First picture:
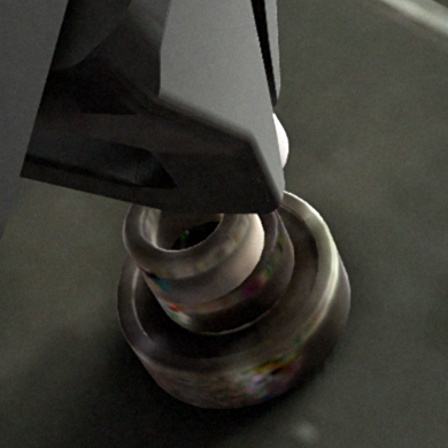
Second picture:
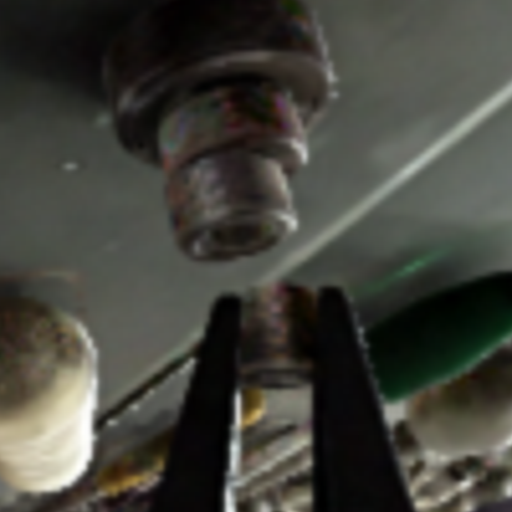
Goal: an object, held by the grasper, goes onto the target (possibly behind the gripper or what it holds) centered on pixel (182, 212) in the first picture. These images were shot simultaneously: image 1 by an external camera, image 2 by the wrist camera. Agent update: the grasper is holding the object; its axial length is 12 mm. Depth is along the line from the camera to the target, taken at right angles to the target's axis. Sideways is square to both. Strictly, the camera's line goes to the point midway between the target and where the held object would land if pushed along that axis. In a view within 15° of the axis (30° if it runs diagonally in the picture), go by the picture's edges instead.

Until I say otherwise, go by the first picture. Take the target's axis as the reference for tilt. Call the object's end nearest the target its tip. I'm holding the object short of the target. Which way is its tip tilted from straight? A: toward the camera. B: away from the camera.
B
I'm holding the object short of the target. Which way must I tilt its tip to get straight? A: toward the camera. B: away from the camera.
A
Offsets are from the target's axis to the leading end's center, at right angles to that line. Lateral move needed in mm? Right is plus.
-9.8 mm
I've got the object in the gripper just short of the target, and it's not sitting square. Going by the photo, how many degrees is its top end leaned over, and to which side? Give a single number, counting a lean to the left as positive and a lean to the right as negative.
7°
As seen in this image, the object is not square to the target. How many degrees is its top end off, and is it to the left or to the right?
7 degrees, to the left
